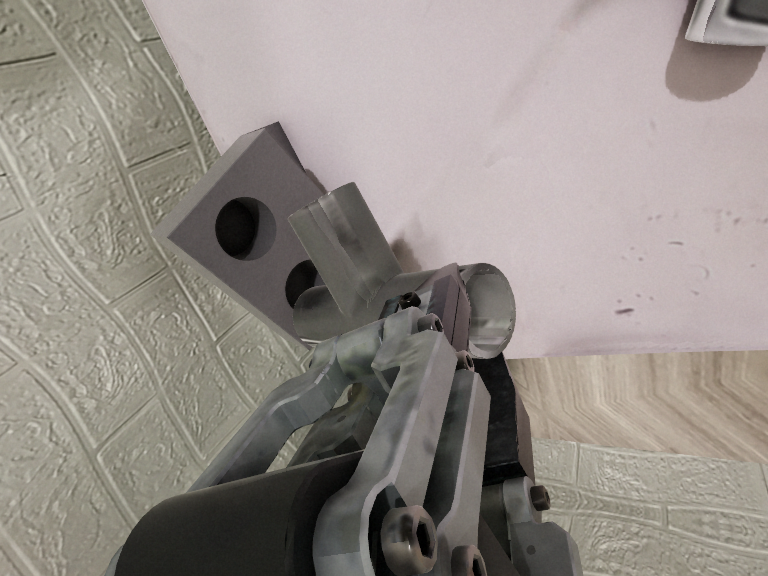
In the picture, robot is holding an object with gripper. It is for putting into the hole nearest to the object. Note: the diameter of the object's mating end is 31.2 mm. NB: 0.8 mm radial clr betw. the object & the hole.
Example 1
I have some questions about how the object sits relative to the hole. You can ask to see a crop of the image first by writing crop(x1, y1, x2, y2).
crop(190, 150, 450, 410)
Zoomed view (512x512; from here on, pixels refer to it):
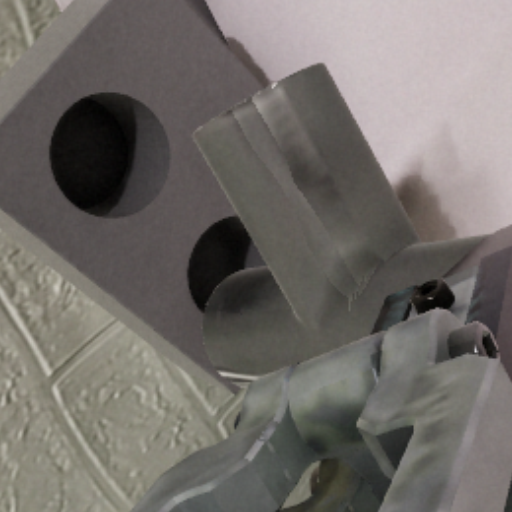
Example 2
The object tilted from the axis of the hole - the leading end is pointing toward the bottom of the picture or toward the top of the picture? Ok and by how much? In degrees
11° down
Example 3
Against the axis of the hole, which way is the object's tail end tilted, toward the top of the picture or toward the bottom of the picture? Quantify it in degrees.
11° up
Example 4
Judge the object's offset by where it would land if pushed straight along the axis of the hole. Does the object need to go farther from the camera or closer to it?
Farther from the camera, by 9.5 mm.
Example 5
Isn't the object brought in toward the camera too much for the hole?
Yes
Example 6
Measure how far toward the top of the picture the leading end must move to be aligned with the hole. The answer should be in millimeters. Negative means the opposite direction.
+13.7
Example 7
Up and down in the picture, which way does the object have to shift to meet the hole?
Up
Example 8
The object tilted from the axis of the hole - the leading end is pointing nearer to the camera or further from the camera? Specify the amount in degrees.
4° further
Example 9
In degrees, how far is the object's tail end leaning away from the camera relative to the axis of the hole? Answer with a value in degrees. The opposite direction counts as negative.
-4
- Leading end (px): (255, 328)
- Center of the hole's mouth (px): (238, 271)
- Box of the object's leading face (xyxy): [201, 268, 306, 388]
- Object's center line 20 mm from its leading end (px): (298, 326)
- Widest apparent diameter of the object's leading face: 121 px
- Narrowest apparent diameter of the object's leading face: 105 px
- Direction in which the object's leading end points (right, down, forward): [-0.62, 0.07, 0.78]
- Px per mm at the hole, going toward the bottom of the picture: 3.4
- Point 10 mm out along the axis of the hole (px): (256, 275)
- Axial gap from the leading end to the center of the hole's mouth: 32.1 mm
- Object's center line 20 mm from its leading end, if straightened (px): (299, 343)
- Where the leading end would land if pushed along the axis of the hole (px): (196, 308)
